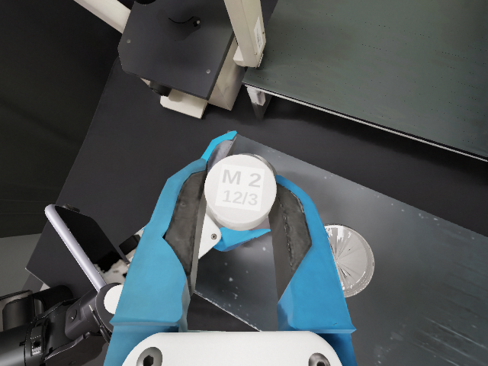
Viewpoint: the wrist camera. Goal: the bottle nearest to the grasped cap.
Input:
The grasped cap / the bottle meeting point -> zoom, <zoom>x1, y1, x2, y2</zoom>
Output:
<zoom>150, 90, 330, 270</zoom>
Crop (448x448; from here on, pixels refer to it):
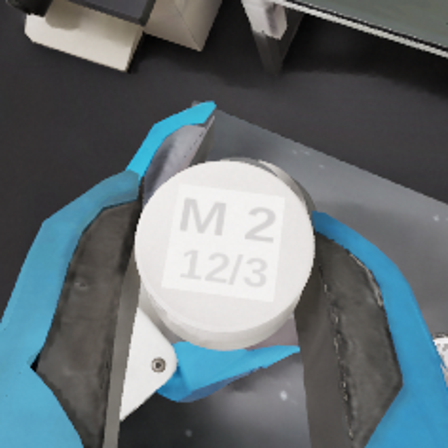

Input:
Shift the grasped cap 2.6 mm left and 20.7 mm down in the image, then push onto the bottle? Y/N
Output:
No. That move goes the wrong way. Swing the grasped cap's rear end 10 degrees left and 13 degrees down in the image, pivoting on its leading end. Shift the grasped cap 2.6 mm left and 20.7 mm up in the image. Then push it straight on.

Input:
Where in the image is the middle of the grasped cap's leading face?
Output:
(224, 270)

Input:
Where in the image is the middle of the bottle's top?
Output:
(235, 209)

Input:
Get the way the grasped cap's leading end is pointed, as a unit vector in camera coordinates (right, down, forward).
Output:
[-0.02, 0.31, 0.95]

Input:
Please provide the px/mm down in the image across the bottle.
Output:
3.0

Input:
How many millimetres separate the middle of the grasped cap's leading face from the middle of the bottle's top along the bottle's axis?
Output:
Hard to tell when looking along the axis: probably 22 to 41 mm. A look from the side would settle it.

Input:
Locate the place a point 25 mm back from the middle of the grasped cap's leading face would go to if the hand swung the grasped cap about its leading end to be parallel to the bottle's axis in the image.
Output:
(203, 268)

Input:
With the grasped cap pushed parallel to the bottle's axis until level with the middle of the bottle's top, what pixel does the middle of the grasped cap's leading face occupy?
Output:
(243, 273)
